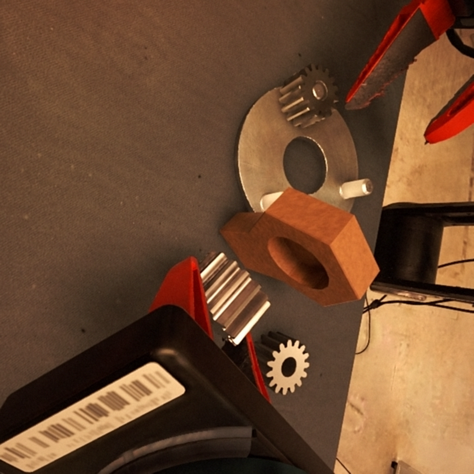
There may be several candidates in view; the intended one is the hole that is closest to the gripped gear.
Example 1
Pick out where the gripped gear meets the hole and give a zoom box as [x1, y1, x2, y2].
[170, 150, 370, 350]
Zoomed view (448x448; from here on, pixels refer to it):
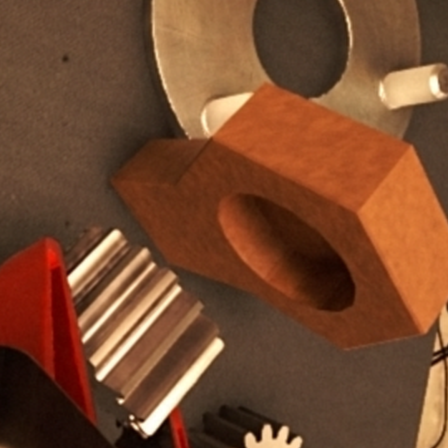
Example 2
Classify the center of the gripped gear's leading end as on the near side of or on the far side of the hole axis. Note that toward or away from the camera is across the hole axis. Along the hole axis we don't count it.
near side
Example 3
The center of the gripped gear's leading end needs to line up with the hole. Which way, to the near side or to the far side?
far side
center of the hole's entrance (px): (282, 254)
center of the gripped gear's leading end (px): (152, 289)
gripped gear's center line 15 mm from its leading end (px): (109, 336)
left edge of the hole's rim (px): (220, 200)
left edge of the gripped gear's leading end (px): (85, 229)
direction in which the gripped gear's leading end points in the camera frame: [0.65, -0.66, 0.37]
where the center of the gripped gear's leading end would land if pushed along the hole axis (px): (240, 192)
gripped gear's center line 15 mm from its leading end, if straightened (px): (109, 336)
